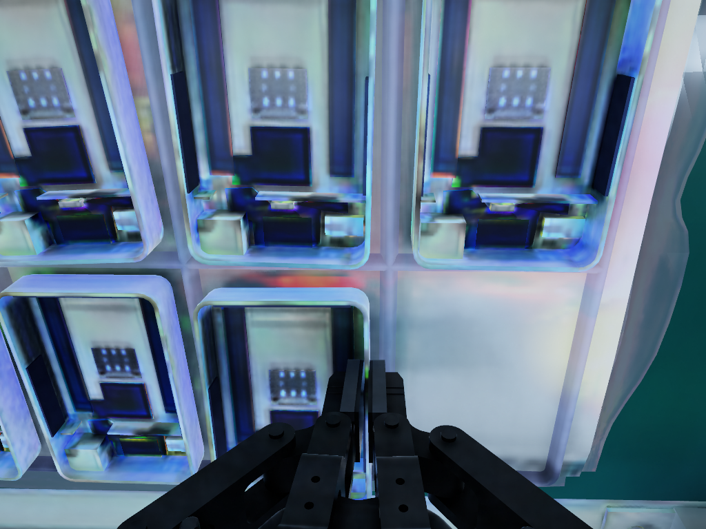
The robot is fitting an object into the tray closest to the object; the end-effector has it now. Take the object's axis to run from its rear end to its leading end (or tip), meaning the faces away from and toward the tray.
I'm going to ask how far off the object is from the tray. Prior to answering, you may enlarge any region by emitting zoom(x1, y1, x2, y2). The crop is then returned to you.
zoom(100, 120, 480, 500)
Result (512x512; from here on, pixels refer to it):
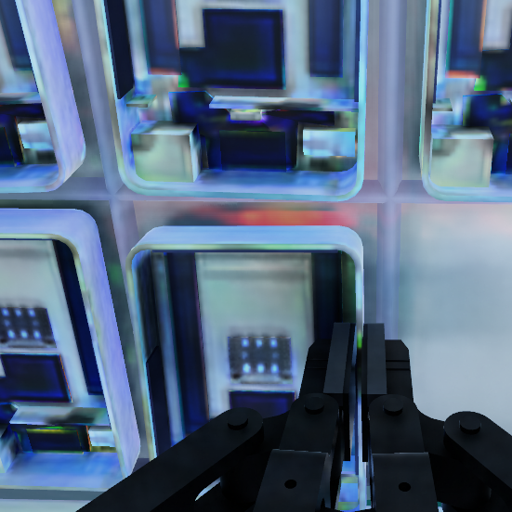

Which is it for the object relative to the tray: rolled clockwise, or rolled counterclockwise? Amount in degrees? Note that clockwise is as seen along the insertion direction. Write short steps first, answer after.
Across its leading end, its midline runs from (163, 373) to (362, 376)
Matched to the tray, that would run from (163, 372) to (362, 377)
So it's rolled about 1° counterclockwise
Final answer: counterclockwise, 1°

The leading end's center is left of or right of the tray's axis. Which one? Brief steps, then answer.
Leading end at (262, 375), tray at (263, 356)
Gap along the axis ≈ 8.6 mm
Pushed straight in, it lands at (266, 357)
Its miss has a component of 3.3 px right
Scale that way ≈ 2.93 px/mm
Offset = 3.3 / 2.93 = 1.1 mm
Final answer: right

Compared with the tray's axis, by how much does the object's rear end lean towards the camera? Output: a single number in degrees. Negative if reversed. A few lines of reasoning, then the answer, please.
Leading end at (262, 375)
10 mm back along its center line: (257, 392)
If it were straight, that would be at (257, 396)
The difference has a component of 3.6 px closer to the camera
At about 2.4 px/mm, that's 3.6 / 2.4 = 1.5 mm
Its rear end leans asin(1.5 / 10) = 9° that way, so its leading end points farther from the camera
Final answer: 9

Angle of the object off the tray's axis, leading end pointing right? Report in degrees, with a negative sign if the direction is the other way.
2

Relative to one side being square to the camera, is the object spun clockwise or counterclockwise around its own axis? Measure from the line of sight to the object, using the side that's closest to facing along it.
counterclockwise
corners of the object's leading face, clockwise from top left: (146, 224), (360, 224), (364, 508), (178, 504)
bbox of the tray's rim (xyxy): [117, 200, 385, 483]
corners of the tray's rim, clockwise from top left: (117, 200), (385, 202), (380, 483), (166, 477)
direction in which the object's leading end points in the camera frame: [0.06, -0.29, 0.95]
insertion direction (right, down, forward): [0.05, -0.44, 0.90]
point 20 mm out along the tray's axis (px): (253, 398)
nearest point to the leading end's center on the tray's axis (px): (259, 373)
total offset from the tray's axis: 1.2 mm
